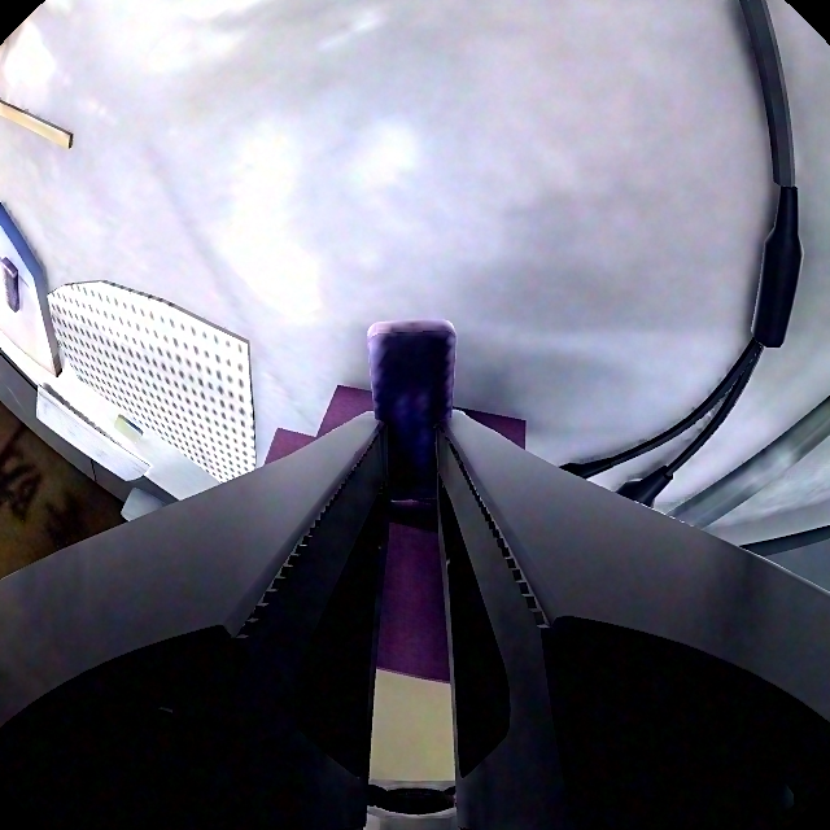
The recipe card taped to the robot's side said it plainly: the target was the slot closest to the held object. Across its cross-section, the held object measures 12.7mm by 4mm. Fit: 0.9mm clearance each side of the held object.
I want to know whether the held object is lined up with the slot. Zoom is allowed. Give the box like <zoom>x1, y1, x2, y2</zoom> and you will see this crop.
<zoom>280, 300, 600, 620</zoom>
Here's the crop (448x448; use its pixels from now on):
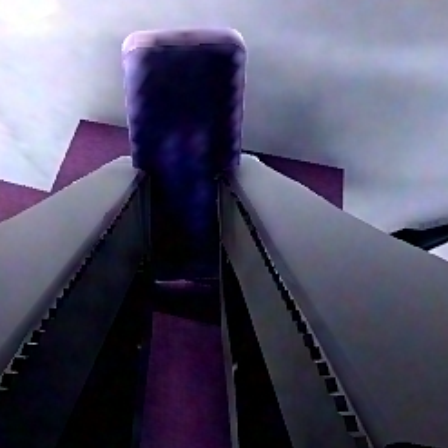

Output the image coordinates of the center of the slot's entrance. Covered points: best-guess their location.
[188, 299]

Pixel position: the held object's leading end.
[188, 271]

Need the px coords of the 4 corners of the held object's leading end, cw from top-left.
[145, 262], [228, 258], [231, 279], [146, 284]

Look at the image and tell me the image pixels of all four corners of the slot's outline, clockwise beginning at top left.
[147, 271], [238, 291], [230, 328], [137, 306]

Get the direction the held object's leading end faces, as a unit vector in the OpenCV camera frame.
[0.01, 0.75, 0.67]

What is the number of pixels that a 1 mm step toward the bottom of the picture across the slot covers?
6.4

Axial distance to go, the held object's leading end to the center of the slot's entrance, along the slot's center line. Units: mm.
Can't tell exactly from nearly end-on: about 0 to 7 mm. A side view would help.

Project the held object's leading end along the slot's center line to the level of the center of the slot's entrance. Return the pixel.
[187, 276]

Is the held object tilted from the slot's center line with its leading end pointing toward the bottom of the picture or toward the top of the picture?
Down

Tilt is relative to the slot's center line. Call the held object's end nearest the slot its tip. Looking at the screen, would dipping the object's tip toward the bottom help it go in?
No

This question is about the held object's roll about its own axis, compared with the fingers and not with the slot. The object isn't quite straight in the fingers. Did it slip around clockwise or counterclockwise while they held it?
It slipped around counterclockwise, 4 degrees.

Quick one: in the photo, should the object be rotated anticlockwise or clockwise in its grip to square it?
It should be rotated clockwise in its grip.

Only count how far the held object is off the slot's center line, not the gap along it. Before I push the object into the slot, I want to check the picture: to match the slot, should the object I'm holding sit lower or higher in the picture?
lower

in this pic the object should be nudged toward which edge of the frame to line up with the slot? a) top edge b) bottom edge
b

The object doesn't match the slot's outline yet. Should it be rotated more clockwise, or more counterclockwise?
It should be rotated more clockwise.
